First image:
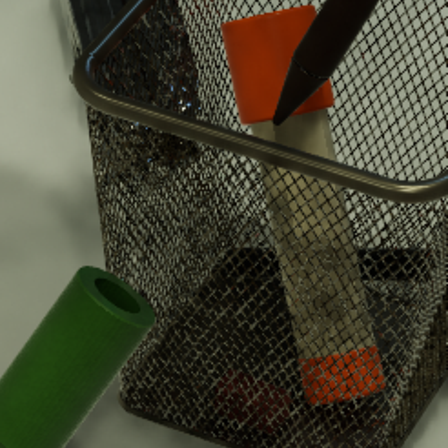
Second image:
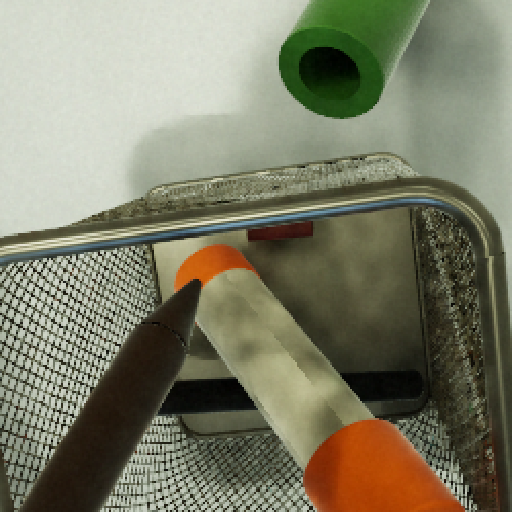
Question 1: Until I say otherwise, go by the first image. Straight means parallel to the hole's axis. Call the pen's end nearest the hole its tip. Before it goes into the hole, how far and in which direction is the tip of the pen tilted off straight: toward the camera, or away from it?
5° away from the camera
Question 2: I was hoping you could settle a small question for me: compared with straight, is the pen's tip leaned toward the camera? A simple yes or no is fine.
No
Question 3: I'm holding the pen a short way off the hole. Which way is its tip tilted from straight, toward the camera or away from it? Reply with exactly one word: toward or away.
away
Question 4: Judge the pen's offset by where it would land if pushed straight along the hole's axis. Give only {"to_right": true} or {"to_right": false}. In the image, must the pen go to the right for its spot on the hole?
{"to_right": false}
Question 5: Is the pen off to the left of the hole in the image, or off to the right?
It's off to the right.
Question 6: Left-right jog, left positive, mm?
6 mm
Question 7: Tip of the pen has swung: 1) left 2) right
2
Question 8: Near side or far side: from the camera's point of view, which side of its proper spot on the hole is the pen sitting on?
Far side
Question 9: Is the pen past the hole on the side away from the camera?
Yes
